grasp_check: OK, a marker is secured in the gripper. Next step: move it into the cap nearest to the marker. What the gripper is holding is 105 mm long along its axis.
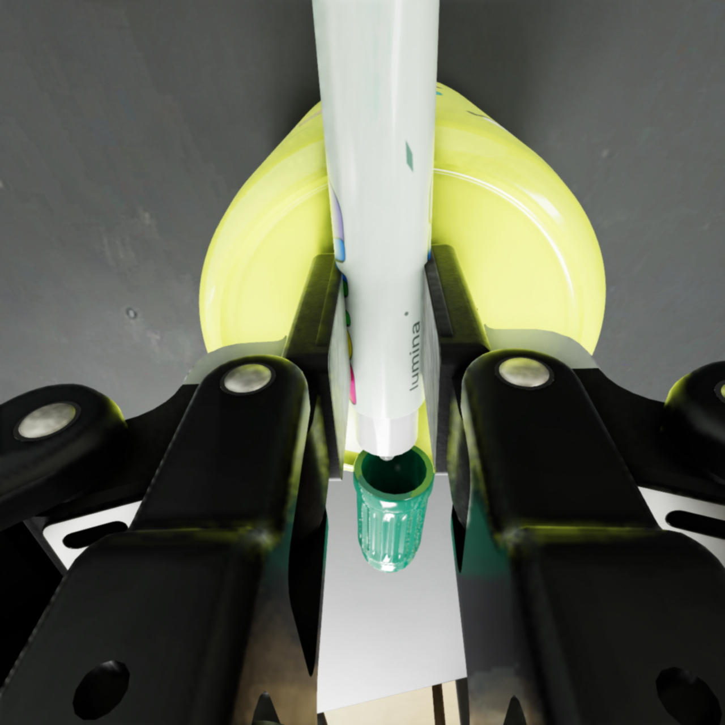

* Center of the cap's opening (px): (393, 468)
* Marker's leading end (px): (387, 458)
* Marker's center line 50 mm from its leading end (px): (381, 249)
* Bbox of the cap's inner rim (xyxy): [361, 444, 426, 493]
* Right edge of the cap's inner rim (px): (426, 470)
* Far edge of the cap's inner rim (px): (395, 444)
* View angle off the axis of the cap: 42°
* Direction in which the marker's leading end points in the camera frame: [0.05, 0.82, 0.57]
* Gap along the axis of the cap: 1 mm
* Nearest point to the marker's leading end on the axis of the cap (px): (394, 463)
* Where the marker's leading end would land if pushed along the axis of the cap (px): (386, 462)

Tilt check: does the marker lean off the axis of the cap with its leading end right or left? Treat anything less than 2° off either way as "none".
Right

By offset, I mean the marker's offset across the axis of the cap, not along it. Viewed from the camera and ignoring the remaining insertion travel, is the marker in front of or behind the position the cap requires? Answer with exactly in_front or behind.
behind

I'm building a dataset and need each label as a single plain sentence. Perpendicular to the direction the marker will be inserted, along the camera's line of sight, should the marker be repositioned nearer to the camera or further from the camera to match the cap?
It should be repositioned nearer to the camera.
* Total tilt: 3°
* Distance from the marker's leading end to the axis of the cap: 2 mm
